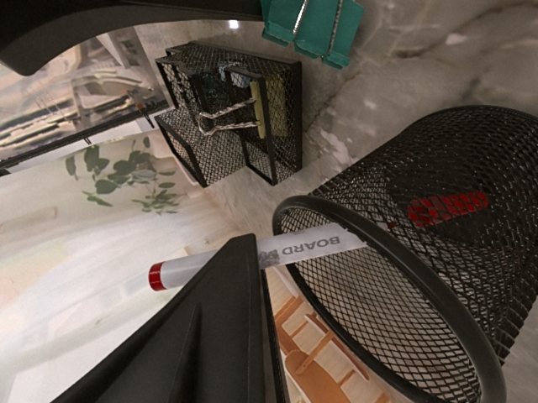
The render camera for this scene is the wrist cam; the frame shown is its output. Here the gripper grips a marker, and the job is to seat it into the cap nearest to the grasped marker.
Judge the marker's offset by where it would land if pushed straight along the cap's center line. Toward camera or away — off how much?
4.4 mm toward the camera.
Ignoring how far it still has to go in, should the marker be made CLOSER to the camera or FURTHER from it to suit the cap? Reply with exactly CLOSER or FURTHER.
FURTHER
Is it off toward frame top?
No
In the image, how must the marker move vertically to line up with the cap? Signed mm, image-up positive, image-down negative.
+2.8 mm
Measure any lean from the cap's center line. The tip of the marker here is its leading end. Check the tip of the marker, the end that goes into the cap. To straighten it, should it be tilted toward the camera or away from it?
Away from it
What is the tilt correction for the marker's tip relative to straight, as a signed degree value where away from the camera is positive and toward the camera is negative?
+8.0°
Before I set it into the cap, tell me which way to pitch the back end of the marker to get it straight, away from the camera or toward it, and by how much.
Toward the camera by 8.0°
